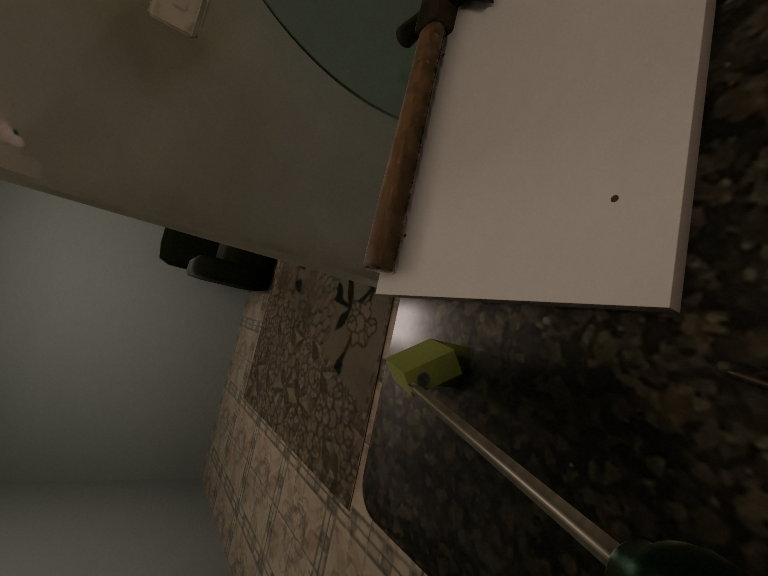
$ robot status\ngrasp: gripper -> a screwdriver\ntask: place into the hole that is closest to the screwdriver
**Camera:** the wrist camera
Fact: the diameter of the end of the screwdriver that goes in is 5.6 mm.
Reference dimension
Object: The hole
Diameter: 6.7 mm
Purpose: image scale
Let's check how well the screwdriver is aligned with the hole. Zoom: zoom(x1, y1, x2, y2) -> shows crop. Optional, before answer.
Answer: zoom(360, 340, 460, 440)
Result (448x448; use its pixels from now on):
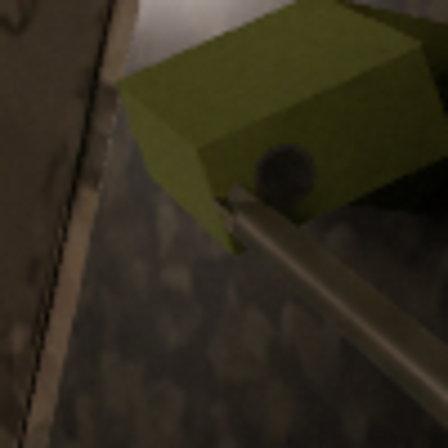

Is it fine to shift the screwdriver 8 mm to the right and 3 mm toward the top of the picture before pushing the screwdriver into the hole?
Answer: Yes. It's already straight, so go ahead.

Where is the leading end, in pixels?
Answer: [228, 202]

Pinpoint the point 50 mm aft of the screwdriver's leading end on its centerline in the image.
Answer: [401, 347]

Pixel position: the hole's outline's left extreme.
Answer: [260, 177]

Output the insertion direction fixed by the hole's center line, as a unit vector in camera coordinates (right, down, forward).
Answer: [-0.26, -0.04, 0.96]

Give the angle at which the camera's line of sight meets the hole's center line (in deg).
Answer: 26°

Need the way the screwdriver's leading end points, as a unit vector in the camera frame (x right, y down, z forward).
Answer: [-0.26, -0.03, 0.96]

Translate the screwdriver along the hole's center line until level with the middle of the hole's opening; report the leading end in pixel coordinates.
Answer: [226, 200]

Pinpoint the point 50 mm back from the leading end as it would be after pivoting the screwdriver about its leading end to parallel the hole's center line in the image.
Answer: [399, 352]
